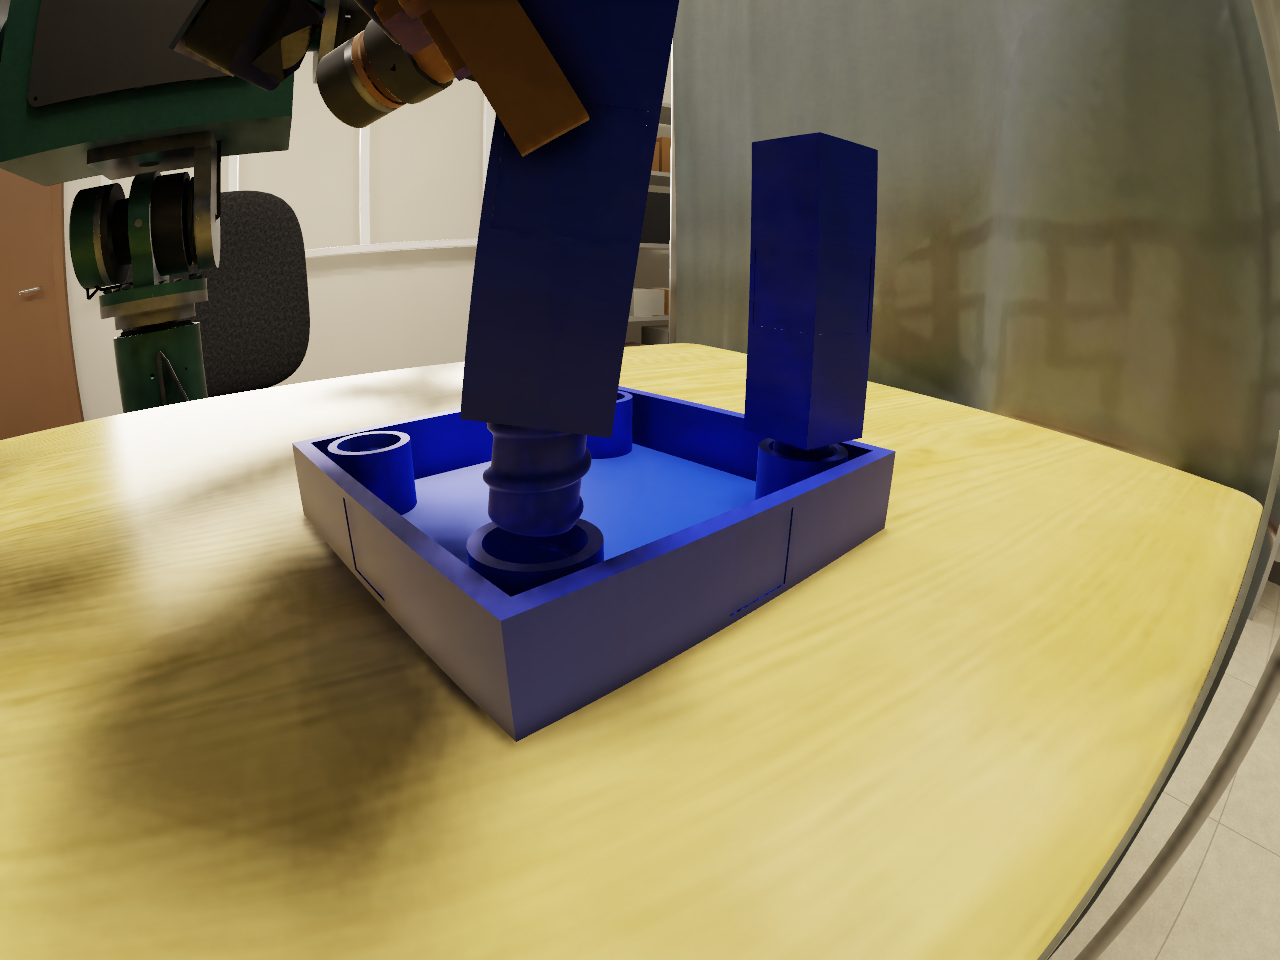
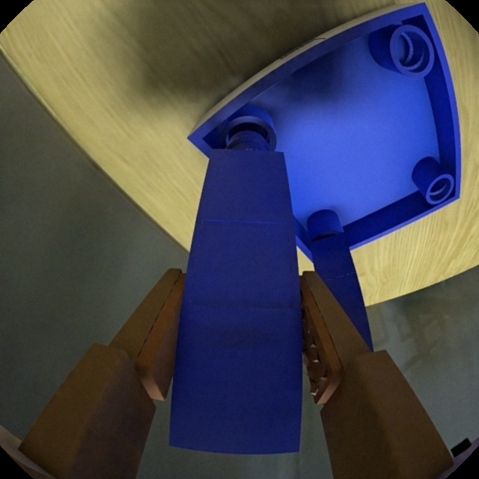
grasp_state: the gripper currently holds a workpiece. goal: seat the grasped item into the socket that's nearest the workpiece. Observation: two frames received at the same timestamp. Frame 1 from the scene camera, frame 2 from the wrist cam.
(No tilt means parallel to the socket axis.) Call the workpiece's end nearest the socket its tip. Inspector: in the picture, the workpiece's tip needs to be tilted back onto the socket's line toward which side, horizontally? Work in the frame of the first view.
Right
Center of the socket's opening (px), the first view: (534, 539)
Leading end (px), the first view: (532, 518)
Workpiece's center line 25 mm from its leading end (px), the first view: (543, 410)
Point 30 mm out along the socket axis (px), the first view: (528, 411)
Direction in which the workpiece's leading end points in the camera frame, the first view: [-0.15, 0.93, 0.33]
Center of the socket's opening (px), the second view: (248, 142)
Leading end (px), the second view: (247, 146)
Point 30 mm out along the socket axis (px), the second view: (247, 170)
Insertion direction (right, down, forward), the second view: [0.04, -0.77, 0.64]
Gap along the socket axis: 5 mm
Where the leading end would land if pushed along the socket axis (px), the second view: (247, 142)
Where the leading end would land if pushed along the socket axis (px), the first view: (533, 540)

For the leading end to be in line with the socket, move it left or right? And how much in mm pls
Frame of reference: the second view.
0 mm
